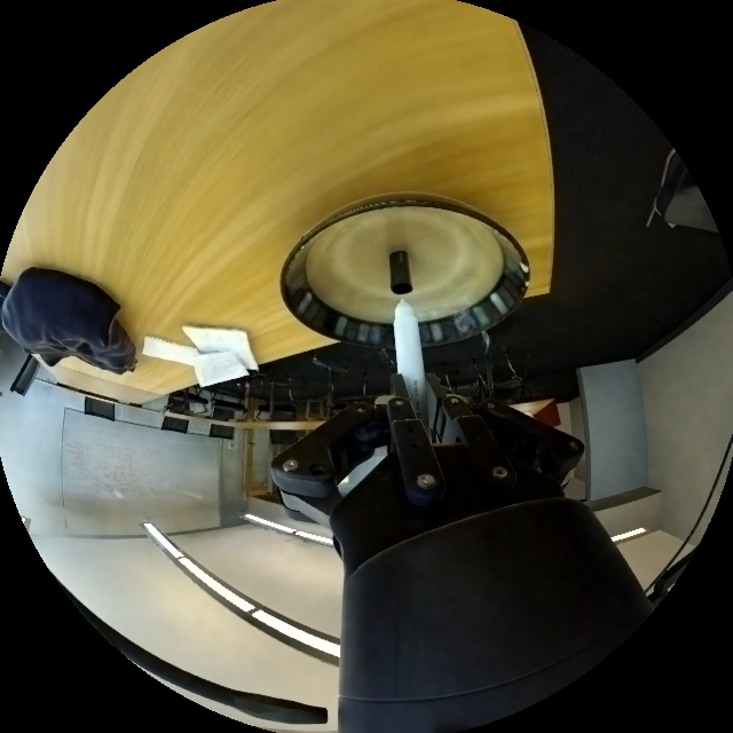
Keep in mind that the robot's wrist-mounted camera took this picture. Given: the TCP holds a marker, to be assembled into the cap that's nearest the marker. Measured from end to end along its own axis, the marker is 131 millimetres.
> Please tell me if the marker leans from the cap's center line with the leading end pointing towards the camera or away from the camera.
away
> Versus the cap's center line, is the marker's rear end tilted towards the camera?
yes
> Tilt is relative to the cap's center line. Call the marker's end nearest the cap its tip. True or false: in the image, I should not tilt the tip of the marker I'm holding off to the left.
True
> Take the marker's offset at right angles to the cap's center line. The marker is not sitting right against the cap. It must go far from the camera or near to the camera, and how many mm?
Near to the camera, by 4.2 mm.
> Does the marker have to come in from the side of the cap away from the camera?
Yes
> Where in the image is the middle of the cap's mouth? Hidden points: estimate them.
(401, 288)
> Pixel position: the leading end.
(402, 299)
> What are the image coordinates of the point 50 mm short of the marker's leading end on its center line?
(408, 350)
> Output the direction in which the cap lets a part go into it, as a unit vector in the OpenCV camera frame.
[0.00, -0.95, 0.30]
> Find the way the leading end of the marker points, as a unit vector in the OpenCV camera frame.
[-0.01, -0.87, 0.49]
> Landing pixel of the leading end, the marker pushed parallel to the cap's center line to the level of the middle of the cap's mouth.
(401, 291)
